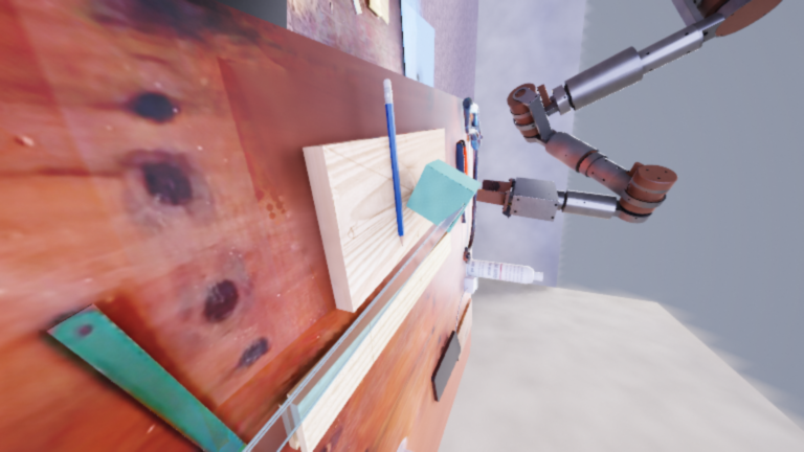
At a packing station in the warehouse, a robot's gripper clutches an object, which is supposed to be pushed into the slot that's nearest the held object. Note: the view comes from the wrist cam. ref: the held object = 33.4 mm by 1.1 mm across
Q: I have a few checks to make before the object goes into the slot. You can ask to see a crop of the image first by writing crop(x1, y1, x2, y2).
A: crop(390, 170, 500, 280)
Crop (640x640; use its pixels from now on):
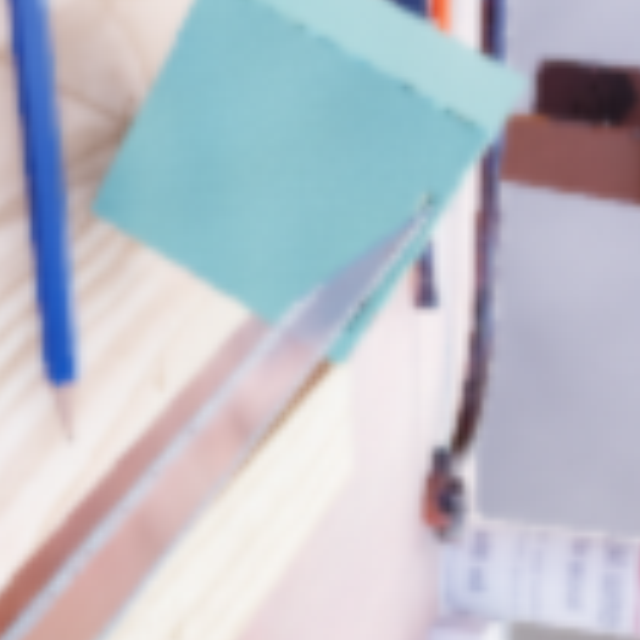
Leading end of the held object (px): [363, 255]
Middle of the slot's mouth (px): [387, 263]
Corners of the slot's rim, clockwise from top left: [428, 188], [436, 193], [349, 332], [341, 327]
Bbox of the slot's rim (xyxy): [341, 188, 436, 332]
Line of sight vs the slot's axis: 23 deg
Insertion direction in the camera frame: [0.41, -0.35, 0.84]
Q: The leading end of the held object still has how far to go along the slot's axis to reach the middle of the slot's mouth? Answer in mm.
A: Can't tell exactly at this size: about 0 to 14 mm. A closer look would help.
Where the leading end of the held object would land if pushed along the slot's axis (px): [368, 249]
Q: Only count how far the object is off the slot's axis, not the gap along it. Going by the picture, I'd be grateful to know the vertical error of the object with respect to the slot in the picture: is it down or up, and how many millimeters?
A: Up, 2 mm
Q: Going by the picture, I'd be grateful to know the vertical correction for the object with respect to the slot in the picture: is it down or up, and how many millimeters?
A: Down, 2 mm
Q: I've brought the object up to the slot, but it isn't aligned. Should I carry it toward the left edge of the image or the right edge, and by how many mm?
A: The right edge, 4 mm
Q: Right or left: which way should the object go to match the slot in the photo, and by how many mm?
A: Right, 4 mm
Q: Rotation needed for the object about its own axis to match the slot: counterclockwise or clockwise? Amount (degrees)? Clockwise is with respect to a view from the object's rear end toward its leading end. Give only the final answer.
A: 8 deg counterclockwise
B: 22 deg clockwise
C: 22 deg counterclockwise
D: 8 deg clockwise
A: C
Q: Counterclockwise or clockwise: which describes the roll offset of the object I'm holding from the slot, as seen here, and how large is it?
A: Clockwise, 22°.
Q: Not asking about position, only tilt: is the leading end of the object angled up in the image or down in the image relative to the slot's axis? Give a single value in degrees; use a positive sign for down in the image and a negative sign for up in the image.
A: +1
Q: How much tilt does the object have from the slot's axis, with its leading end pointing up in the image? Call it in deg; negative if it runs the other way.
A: -1
